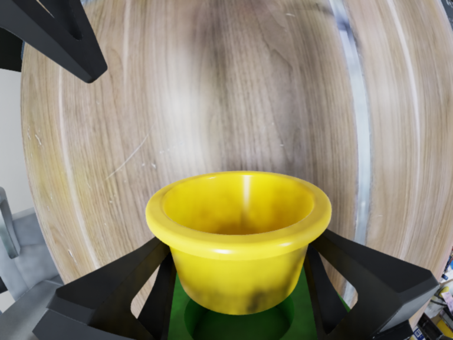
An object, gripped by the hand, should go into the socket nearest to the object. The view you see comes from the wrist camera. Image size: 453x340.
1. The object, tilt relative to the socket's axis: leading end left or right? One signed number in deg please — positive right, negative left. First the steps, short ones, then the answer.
Leading end at (239, 270)
30 mm back along its center line: (238, 225)
If it were straight, that would be at (234, 223)
The difference has a component of 4.3 px right
At about 1.98 px/mm, that's 4.3 / 1.98 = 2.2 mm
Its rear end leans asin(2.2 / 30) = 4° that way, so its leading end points left
Final answer: -4
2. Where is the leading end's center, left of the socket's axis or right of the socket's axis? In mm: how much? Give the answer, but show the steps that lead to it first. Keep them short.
Leading end at (239, 270), socket at (238, 309)
Gap along the axis ≈ 35.4 mm
Pushed straight in, it lands at (243, 309)
Its miss has a component of 4.8 px right
Scale that way ≈ 1.52 px/mm
Offset = 4.8 / 1.52 = 3.2 mm
Final answer: 3.2 mm right
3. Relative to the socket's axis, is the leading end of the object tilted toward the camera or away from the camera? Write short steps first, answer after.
Leading end at (239, 270)
30 mm back along its center line: (238, 225)
If it were straight, that would be at (234, 223)
The difference has a component of 2.1 px toward the camera
At about 0.83 px/mm, that's 2.1 / 0.83 = 2.5 mm
Its rear end leans asin(2.5 / 30) = 5° that way, so its leading end points away from the camera
Final answer: Away
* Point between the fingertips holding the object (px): (238, 232)
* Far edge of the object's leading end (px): (235, 238)
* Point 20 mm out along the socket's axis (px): (235, 288)
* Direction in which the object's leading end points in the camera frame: [0.04, 0.97, 0.25]
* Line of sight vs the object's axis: 48 deg
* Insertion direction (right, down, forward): [0.11, 0.98, 0.17]
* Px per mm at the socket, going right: 1.5
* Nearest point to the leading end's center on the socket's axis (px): (233, 269)
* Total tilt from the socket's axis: 6 deg
